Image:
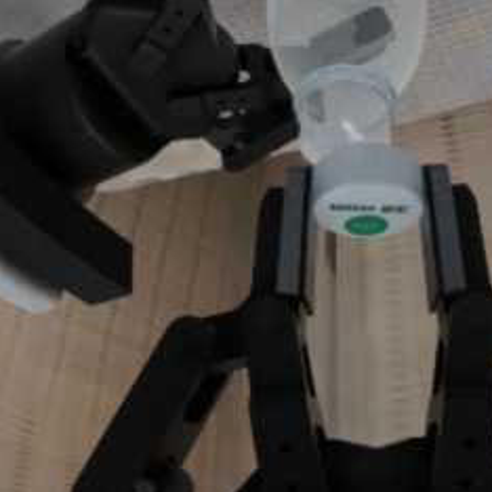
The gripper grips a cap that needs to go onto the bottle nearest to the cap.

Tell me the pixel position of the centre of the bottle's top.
[344, 146]
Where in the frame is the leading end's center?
[367, 174]
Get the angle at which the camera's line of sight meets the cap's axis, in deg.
55.5°
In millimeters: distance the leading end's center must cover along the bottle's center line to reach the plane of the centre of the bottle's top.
6 mm
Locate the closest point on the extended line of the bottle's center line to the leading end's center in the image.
[344, 162]
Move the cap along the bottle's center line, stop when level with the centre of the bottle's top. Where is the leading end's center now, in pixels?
[366, 159]
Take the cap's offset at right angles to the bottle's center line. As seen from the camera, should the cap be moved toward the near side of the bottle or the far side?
near
